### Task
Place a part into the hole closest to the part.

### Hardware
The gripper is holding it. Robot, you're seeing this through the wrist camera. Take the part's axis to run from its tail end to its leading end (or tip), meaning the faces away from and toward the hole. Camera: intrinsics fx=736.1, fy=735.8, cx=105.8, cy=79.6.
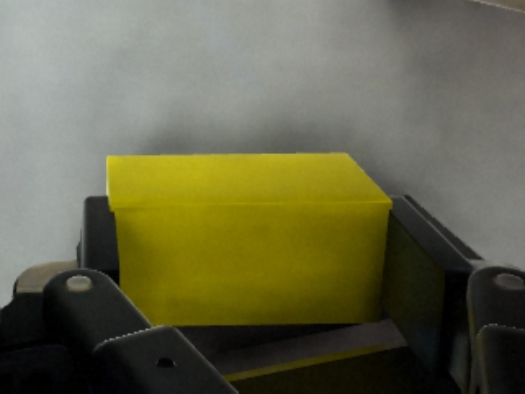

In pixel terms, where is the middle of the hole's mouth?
(299, 313)

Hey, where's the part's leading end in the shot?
(233, 290)

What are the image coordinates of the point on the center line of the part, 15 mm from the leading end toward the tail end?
(235, 233)

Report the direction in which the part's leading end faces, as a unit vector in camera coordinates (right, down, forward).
[0.00, 0.97, 0.26]

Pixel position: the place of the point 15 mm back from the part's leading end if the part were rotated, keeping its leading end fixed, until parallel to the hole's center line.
(222, 233)

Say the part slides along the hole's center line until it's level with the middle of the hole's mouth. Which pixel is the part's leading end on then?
(238, 317)

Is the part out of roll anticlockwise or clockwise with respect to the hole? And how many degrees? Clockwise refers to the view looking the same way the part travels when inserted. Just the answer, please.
1.0° clockwise

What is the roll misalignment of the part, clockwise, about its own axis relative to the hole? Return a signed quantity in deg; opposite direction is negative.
+1.0

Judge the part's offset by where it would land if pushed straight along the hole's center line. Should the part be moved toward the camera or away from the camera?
toward the camera

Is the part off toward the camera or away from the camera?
away from the camera

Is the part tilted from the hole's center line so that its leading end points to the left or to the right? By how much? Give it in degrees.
11.5° left

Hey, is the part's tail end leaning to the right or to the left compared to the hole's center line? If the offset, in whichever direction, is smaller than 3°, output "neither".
right

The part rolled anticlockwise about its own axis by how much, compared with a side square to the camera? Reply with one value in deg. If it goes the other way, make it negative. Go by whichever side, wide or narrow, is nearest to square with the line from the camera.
+12.1
